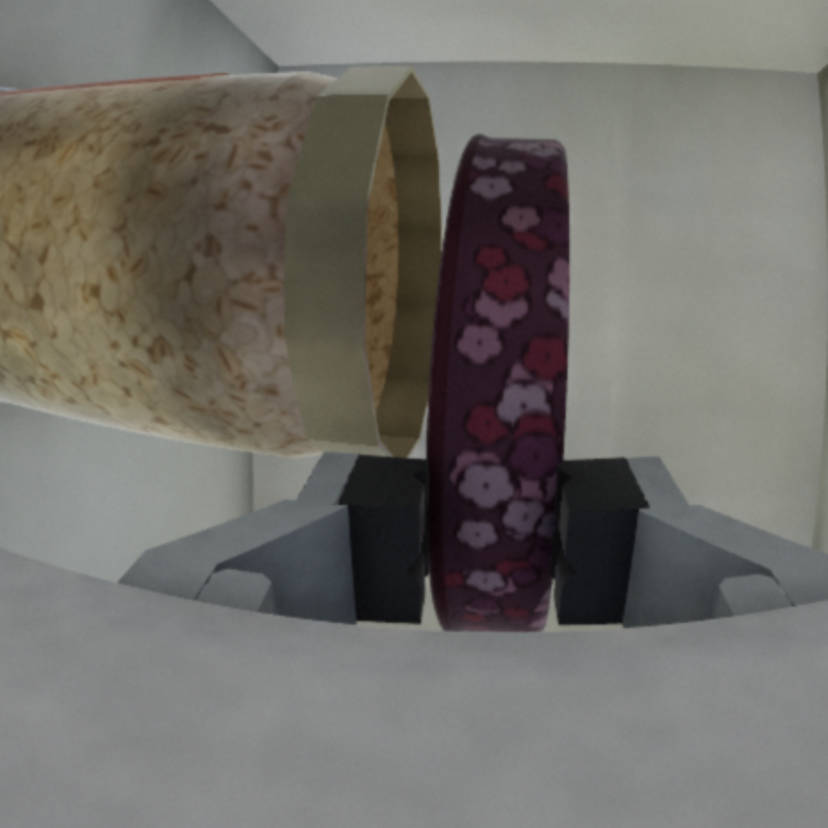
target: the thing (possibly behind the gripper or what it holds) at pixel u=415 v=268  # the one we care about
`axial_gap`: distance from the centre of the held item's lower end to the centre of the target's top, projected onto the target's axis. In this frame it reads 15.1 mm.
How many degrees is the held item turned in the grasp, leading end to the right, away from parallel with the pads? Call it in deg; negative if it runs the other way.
-85.0

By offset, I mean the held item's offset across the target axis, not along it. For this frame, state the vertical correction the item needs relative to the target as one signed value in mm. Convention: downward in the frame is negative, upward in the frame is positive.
+25.4 mm

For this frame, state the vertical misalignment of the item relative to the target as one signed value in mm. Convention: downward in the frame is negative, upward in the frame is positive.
-25.4 mm

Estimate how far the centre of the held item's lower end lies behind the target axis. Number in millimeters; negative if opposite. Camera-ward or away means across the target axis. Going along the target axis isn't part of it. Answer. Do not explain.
-15.8

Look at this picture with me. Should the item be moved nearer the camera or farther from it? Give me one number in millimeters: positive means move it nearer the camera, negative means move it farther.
-15.8 mm
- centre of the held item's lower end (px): (467, 384)
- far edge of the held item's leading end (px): (486, 368)
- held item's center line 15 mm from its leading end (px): (539, 387)
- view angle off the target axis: 79.4°
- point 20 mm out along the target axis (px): (499, 271)
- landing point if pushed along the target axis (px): (396, 380)
